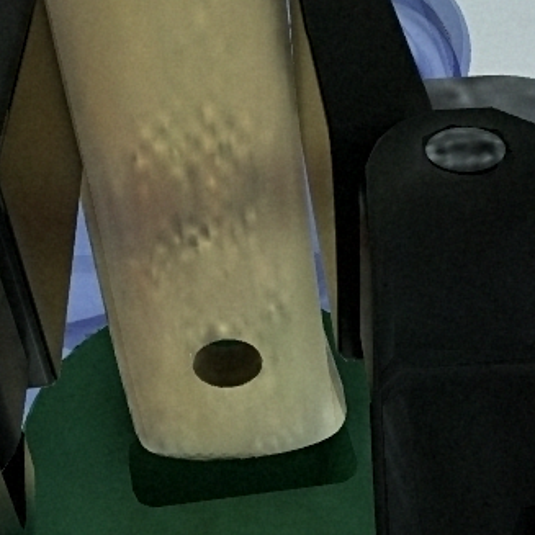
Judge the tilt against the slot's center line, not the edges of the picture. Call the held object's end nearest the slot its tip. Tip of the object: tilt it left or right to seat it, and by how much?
Left by 12°

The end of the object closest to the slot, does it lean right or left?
It leans right.

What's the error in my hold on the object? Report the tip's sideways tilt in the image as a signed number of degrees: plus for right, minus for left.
12°

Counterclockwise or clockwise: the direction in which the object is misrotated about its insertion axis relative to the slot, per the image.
clockwise

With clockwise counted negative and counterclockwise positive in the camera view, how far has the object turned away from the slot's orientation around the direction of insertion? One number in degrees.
-8°

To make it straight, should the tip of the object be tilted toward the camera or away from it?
The tip should be tilted 5° away from the camera.

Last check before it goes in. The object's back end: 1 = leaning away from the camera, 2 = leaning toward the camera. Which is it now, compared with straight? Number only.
1

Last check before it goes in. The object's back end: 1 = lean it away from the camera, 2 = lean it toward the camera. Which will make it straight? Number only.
2
